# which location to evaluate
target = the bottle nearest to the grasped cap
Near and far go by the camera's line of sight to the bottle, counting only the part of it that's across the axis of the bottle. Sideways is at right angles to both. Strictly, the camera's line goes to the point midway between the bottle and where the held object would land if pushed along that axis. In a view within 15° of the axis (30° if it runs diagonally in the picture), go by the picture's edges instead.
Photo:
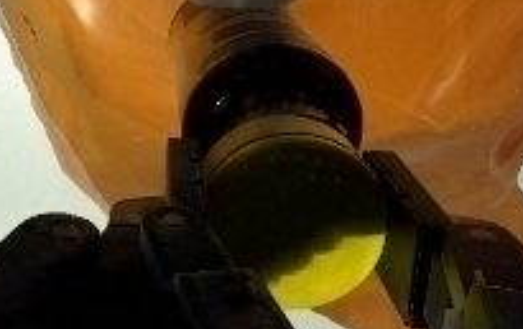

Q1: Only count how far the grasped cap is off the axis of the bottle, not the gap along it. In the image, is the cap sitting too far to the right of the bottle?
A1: No

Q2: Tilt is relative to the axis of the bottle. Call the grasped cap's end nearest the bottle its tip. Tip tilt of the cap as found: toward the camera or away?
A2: As found, the tip is tilted 3° away from the camera.

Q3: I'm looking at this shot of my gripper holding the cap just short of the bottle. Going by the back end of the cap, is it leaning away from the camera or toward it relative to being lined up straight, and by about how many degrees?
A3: Toward the camera, 3°

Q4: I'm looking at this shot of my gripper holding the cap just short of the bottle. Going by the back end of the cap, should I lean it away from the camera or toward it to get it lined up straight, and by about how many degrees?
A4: Away from the camera, 3°

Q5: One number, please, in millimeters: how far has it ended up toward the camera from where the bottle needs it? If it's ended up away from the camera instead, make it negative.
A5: +2.0 mm

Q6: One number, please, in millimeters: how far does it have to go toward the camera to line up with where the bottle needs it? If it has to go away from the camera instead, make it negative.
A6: -2.0 mm
